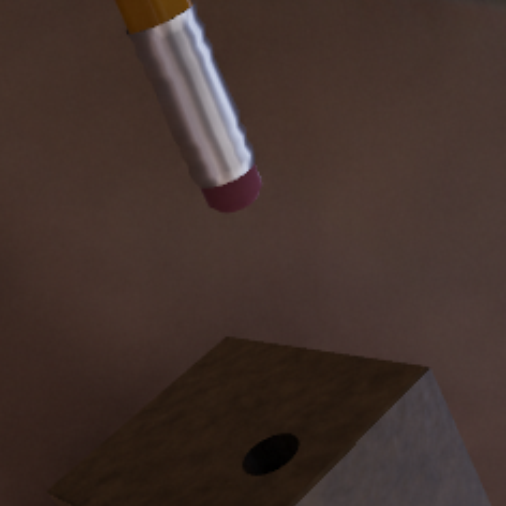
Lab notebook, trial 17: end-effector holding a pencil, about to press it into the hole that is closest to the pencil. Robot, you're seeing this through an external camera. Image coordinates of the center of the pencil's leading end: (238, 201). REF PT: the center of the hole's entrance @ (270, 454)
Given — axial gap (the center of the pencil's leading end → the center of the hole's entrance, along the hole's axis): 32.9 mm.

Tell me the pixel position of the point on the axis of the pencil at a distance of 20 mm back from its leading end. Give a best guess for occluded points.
(168, 35)
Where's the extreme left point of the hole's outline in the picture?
(242, 468)
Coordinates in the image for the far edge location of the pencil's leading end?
(232, 192)
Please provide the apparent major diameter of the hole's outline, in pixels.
63 px
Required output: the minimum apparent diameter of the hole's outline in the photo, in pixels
33 px
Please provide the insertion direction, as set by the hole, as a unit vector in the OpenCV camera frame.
[0.44, 0.78, 0.44]
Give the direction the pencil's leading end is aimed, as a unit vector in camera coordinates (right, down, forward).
[0.37, 0.77, 0.53]
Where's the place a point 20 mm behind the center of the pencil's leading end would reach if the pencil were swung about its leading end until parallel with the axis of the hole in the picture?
(155, 38)
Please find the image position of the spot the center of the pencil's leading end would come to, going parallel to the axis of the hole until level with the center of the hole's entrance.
(348, 419)
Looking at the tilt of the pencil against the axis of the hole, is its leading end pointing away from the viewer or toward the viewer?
Away
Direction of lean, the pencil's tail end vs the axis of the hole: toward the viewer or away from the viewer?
Toward
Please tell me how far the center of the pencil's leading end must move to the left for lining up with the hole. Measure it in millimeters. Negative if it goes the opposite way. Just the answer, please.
11
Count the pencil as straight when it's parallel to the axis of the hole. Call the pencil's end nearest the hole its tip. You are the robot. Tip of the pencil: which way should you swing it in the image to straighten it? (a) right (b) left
a
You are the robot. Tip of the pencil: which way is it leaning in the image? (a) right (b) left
b
